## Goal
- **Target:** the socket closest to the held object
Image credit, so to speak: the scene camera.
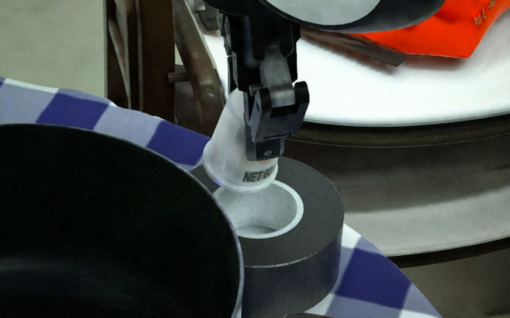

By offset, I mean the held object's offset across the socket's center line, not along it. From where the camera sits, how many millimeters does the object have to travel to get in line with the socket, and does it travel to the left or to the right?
10.9 mm, to the right
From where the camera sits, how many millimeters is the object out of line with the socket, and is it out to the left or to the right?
10.9 mm, to the left
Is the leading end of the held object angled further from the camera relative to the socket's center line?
yes
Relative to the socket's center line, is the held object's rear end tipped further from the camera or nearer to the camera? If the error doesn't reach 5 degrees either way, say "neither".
nearer
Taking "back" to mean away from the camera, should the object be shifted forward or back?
forward
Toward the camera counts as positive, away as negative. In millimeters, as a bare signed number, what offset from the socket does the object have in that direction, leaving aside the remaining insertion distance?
-5.1
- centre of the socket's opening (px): [256, 206]
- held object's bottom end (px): [239, 164]
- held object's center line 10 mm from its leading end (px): [243, 153]
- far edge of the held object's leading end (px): [241, 136]
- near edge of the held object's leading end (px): [236, 193]
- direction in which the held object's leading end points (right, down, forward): [-0.23, 0.65, 0.73]
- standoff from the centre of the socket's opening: 28.2 mm
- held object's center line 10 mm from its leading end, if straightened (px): [239, 151]
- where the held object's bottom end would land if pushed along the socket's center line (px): [238, 200]
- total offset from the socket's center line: 12.0 mm
